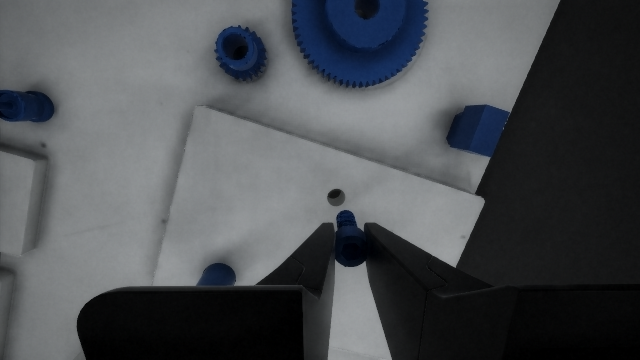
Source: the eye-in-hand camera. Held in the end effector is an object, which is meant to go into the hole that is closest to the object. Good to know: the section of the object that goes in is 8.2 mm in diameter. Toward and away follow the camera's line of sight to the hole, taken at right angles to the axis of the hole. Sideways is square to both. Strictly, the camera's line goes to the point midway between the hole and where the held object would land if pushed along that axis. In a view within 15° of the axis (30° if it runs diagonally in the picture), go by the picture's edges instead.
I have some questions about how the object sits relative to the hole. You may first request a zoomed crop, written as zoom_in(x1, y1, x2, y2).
zoom_in(300, 170, 400, 270)
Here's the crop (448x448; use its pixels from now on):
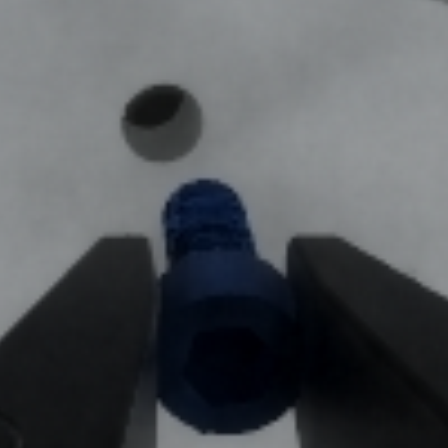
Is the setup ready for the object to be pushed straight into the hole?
Not yet. Tilt the object's back end 6.2 degrees right and 2.4 degrees toward the camera, pivoting on its leading end. Move the object 5 mm toward the camera. Then slide it straight in.
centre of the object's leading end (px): [203, 214]
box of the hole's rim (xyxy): [123, 85, 202, 162]
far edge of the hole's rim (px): [179, 158]
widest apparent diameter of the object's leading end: 83 px
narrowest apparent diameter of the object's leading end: 75 px
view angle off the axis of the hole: 17.5 degrees
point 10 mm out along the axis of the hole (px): [175, 150]
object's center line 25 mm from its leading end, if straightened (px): [253, 320]
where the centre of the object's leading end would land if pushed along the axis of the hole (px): [178, 162]
